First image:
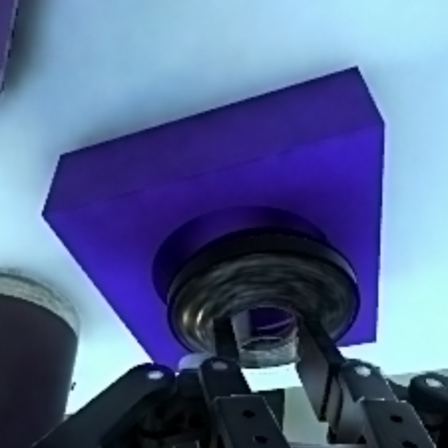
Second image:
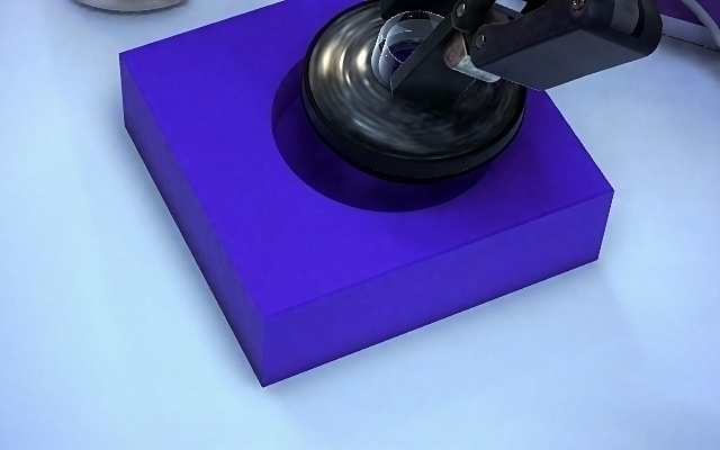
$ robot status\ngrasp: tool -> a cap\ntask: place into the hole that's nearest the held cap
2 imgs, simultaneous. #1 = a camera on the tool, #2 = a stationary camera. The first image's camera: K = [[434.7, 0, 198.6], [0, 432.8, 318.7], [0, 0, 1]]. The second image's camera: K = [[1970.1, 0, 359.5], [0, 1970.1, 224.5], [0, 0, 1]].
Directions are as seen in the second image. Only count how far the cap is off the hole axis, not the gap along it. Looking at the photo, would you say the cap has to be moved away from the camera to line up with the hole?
Yes
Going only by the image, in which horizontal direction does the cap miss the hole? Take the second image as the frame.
Rightward
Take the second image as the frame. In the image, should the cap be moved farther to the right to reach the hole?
No
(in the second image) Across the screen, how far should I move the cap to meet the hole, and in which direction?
7.9 mm to the left
